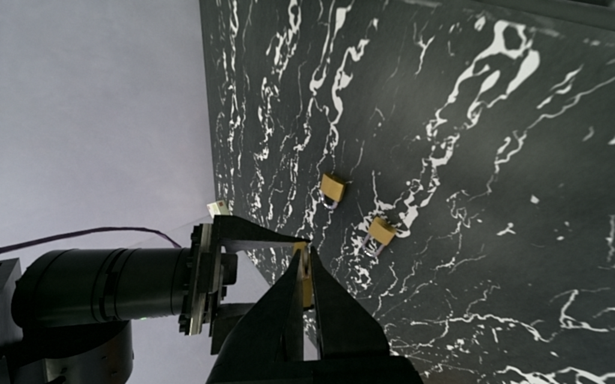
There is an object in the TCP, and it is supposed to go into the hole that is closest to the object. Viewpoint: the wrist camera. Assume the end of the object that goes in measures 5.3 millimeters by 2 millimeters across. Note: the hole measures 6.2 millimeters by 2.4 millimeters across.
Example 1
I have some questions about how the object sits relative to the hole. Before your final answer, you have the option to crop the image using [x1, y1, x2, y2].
[260, 220, 360, 320]
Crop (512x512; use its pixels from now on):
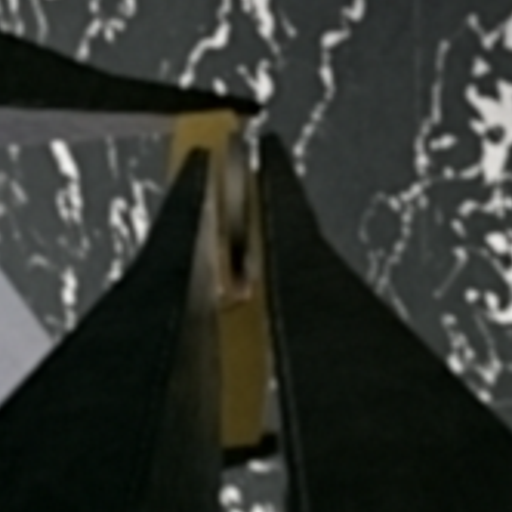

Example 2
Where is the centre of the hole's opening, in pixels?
[216, 270]

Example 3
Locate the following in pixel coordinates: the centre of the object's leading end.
[251, 267]

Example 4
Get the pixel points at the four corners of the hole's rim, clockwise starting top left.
[207, 249], [222, 248], [226, 292], [210, 293]

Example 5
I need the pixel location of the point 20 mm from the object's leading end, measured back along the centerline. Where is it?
[244, 238]

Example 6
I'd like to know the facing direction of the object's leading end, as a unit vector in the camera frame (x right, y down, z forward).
[0.05, 0.52, 0.85]

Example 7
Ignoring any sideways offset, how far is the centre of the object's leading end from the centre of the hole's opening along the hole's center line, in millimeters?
Can't tell exactly when looking along the axis: probably 0 to 10 mm. A side view would help.

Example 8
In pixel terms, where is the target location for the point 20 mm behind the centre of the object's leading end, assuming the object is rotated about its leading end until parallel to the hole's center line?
[244, 264]

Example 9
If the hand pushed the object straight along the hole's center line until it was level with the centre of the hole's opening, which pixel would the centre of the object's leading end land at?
[252, 268]

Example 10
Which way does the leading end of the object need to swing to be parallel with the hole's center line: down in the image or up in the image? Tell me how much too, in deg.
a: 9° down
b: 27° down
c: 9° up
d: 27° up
c

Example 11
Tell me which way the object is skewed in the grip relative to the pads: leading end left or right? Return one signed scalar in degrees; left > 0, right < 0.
1
